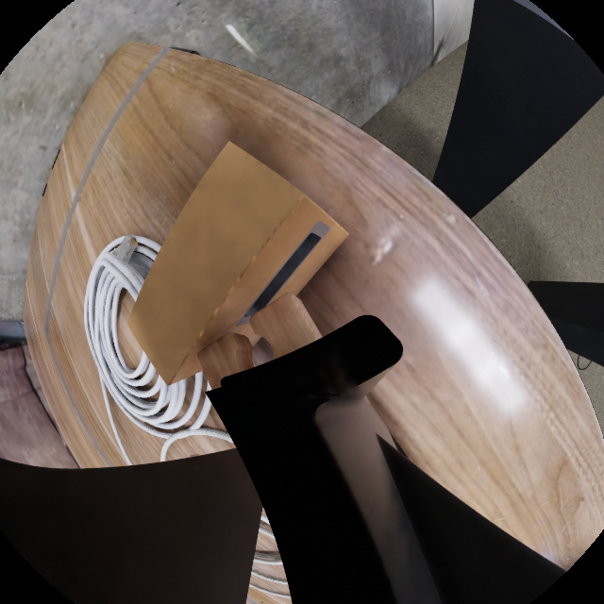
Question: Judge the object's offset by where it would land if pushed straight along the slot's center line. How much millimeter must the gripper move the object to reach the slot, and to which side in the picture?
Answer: 20.7 mm to the right
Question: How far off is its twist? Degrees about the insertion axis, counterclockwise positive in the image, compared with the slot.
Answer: -14.2
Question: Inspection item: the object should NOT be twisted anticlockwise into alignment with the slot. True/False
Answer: False
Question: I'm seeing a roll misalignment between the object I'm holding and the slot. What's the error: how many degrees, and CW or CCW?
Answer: 14.2° CW
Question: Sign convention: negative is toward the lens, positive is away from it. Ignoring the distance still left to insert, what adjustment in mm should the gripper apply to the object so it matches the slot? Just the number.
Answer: 6.5
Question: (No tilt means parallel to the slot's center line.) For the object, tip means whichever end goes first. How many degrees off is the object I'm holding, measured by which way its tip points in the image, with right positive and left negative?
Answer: 14.6°
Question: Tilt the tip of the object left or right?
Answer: Left
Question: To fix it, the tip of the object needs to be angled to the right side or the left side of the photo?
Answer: It needs to be angled to the left side.
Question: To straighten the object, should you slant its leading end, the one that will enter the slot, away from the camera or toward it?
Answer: toward
